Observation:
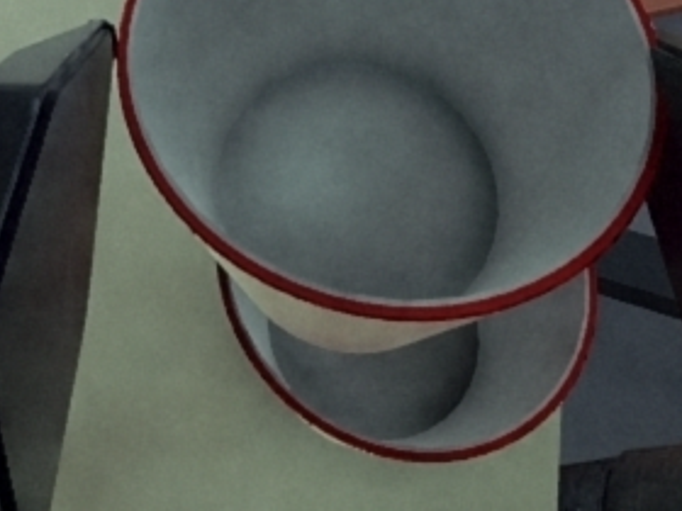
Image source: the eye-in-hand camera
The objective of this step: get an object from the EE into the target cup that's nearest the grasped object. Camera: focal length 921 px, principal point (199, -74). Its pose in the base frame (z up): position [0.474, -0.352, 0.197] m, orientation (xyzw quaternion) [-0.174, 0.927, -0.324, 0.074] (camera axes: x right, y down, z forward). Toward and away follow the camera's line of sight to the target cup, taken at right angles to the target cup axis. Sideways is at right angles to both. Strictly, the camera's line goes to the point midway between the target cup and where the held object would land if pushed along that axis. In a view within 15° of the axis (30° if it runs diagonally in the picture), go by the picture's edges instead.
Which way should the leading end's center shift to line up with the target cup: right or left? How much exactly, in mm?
8 mm right
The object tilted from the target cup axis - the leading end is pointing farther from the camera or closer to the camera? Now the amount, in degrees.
1 degree farther
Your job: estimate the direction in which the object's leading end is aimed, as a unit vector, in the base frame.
[-0.02, -0.02, -1.00]
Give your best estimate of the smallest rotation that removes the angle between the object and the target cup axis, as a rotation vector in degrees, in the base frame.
[1, -1, 0]
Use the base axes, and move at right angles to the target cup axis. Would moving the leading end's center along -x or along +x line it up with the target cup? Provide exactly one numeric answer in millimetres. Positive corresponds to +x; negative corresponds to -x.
-8
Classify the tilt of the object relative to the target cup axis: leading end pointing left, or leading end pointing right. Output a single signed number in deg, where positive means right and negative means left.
1
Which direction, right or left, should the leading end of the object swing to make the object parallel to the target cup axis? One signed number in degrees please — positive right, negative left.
-1
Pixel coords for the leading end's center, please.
(348, 222)
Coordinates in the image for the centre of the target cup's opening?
(402, 249)
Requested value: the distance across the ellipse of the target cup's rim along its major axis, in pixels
376
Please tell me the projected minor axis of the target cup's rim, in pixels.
330
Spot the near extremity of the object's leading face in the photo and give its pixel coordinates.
(304, 343)
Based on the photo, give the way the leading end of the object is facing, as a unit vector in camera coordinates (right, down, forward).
[0.06, 0.62, 0.78]
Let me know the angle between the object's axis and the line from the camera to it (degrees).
21
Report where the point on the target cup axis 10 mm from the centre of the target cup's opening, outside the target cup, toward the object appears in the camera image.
(413, 222)
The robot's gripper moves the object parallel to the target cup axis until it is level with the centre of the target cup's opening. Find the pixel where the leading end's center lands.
(345, 231)
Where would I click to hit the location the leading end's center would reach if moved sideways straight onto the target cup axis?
(406, 240)
